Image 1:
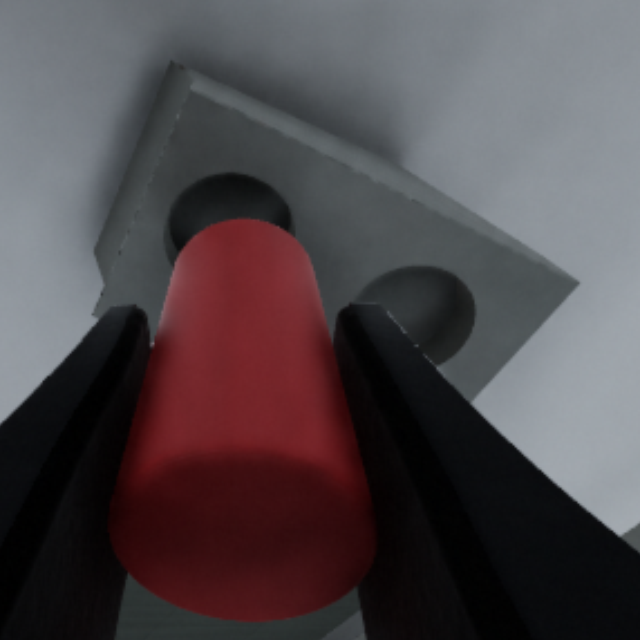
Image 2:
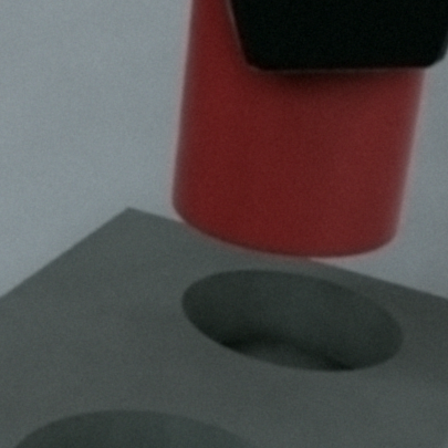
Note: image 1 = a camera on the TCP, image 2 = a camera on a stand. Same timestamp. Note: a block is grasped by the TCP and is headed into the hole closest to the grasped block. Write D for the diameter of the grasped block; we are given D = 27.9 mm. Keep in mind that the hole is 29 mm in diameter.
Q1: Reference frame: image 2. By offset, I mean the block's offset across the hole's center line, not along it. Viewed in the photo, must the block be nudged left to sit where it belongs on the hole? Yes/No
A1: No
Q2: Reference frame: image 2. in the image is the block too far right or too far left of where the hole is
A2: too far left
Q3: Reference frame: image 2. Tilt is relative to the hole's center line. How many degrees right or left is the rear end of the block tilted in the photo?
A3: 3° left.
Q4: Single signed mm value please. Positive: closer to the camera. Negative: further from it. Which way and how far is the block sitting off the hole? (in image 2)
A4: 3.7
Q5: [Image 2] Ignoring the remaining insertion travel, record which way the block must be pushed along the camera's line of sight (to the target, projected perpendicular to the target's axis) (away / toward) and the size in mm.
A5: Away, 3.7 mm
